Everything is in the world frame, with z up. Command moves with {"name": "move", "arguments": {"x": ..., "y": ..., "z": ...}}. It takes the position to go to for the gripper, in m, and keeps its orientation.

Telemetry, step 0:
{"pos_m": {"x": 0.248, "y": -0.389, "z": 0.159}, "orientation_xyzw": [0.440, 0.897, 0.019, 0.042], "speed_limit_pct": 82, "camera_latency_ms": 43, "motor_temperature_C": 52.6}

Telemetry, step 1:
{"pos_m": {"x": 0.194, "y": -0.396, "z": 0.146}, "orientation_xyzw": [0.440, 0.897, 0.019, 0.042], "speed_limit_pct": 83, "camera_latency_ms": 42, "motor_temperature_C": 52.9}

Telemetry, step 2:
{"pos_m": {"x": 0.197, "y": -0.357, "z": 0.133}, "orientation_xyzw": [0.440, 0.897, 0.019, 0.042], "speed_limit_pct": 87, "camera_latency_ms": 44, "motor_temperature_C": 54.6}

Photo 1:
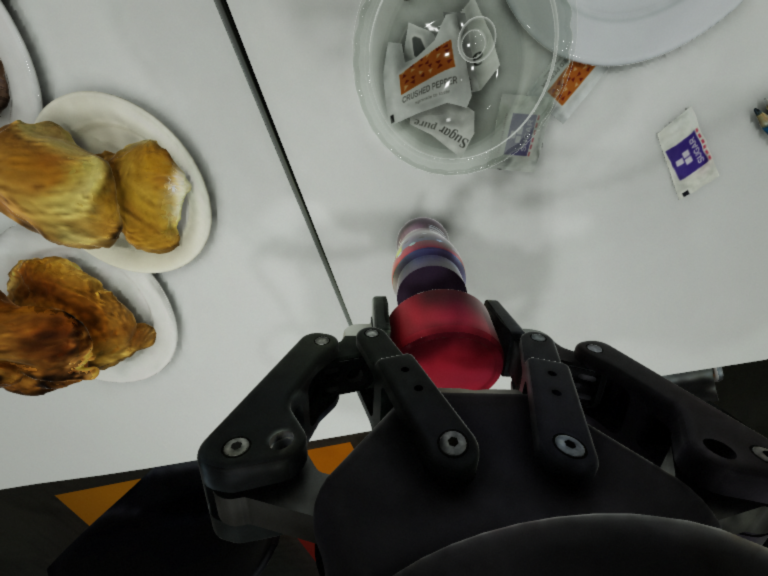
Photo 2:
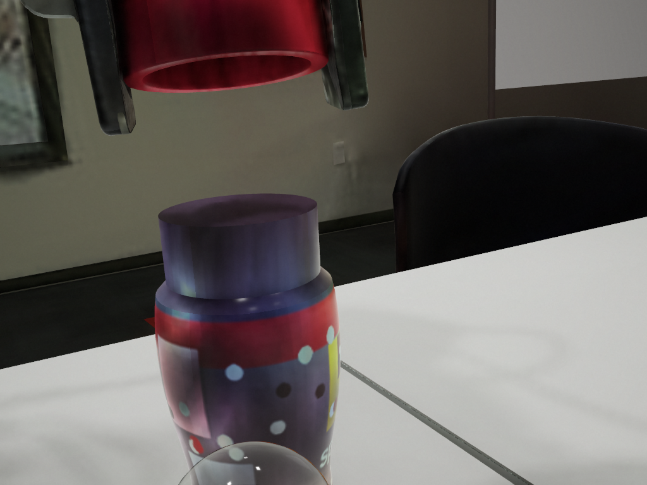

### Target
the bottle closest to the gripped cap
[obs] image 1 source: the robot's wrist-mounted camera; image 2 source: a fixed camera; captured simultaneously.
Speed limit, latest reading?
87%
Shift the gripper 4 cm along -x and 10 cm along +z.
{"name": "move", "arguments": {"x": 0.157, "y": -0.357, "z": 0.233}}
